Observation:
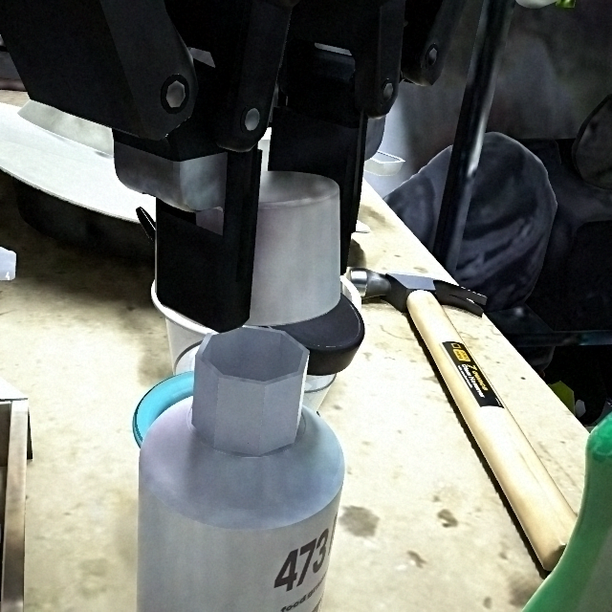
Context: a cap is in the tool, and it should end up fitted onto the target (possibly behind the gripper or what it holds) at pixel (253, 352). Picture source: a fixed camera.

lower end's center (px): [267, 298]
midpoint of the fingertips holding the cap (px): [256, 292]
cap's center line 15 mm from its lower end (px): [265, 233]
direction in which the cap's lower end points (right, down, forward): [0.02, 0.93, 0.36]
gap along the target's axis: 14.9 mm
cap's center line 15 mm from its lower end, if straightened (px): [274, 236]
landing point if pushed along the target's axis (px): [261, 355]
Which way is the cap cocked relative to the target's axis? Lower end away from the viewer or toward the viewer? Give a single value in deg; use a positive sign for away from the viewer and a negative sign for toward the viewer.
-6
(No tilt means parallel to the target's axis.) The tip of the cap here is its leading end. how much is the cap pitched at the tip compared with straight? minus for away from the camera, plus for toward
+6°
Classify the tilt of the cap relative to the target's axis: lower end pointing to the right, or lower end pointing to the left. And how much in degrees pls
8 degrees right
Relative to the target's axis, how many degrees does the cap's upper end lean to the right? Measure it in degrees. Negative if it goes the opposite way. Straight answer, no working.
-8
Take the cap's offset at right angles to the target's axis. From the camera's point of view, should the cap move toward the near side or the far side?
Toward the far side.
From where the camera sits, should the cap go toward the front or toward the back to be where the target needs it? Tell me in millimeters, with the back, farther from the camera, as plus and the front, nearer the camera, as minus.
+1.0 mm
